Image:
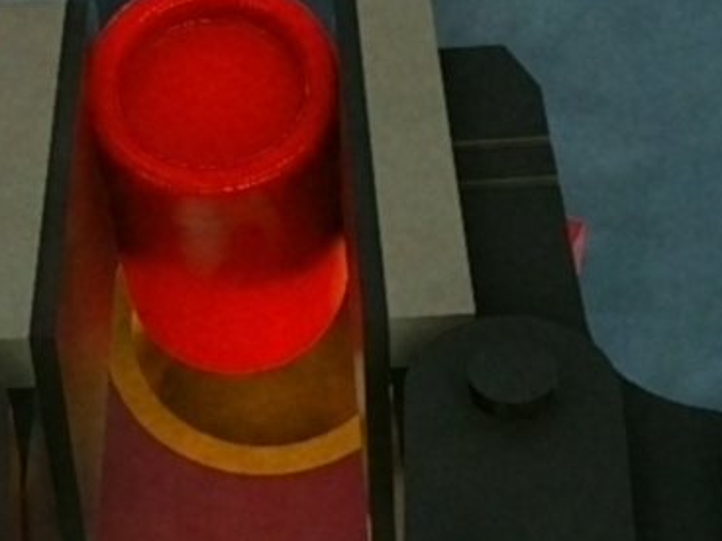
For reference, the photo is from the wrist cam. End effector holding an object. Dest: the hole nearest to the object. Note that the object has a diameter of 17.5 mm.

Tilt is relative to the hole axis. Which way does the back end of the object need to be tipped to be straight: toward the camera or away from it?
The back end needs to be tipped away from the camera.
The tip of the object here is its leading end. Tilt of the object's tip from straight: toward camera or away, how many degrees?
Away, 2.2°
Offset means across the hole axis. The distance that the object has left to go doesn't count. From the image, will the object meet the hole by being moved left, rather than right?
No
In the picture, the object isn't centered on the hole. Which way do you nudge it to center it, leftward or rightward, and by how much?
Rightward, 2 mm
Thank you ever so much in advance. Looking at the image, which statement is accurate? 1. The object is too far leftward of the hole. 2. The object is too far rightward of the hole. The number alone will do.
1
